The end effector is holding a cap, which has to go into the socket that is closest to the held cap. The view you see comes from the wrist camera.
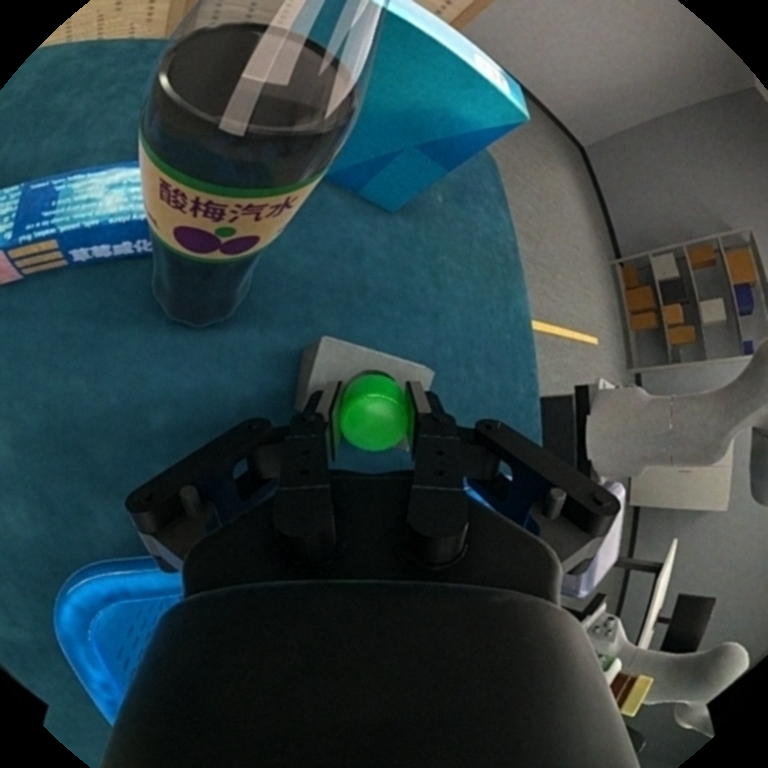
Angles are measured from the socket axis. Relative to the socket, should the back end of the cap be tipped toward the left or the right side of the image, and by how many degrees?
Toward the right side, 4 degrees
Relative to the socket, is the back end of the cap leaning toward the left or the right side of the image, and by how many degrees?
Toward the left side, 4 degrees
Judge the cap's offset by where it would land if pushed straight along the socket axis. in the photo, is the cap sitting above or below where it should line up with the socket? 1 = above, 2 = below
1
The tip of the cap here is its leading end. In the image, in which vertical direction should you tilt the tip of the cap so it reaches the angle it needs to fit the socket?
Down
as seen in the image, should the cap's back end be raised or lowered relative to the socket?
it should be raised.
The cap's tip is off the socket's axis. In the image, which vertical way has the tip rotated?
Up
